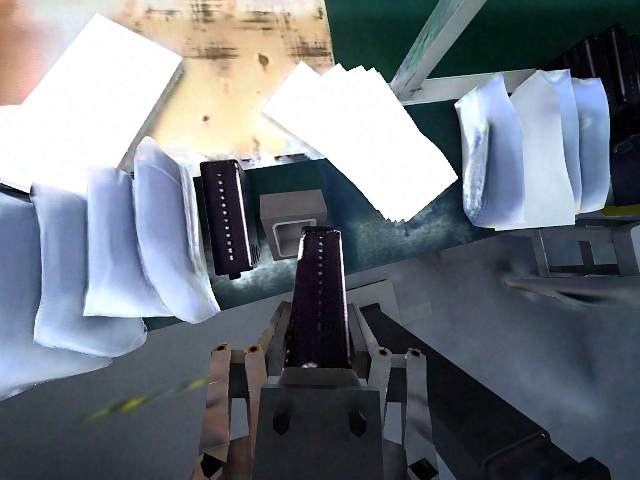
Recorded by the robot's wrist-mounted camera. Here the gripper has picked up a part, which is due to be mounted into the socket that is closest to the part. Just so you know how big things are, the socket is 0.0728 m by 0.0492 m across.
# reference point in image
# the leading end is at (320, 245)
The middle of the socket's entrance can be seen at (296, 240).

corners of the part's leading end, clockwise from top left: (301, 225), (340, 226), (335, 261), (303, 260)
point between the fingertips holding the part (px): (318, 310)
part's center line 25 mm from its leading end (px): (319, 259)
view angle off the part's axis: 47 degrees
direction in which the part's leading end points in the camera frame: [0.02, -0.71, 0.71]
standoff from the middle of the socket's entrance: 12.9 mm
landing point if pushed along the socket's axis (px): (318, 237)

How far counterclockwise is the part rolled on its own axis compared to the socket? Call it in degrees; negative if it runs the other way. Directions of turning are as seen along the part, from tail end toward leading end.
0

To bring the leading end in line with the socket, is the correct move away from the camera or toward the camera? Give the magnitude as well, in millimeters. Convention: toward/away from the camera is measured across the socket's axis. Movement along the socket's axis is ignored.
Hard to tell from this view: probably between 13.0 mm toward and 2.0 mm toward. A closer look or another angle would help.

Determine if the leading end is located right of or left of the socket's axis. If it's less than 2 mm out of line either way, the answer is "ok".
right

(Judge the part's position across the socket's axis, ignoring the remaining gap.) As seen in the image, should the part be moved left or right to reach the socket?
Left

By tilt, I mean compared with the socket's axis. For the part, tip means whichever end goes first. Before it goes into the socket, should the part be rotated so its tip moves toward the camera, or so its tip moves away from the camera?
It should be rotated so its tip moves toward the camera.

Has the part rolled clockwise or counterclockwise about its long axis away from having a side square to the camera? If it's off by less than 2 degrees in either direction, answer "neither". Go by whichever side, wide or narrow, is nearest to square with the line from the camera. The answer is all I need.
neither
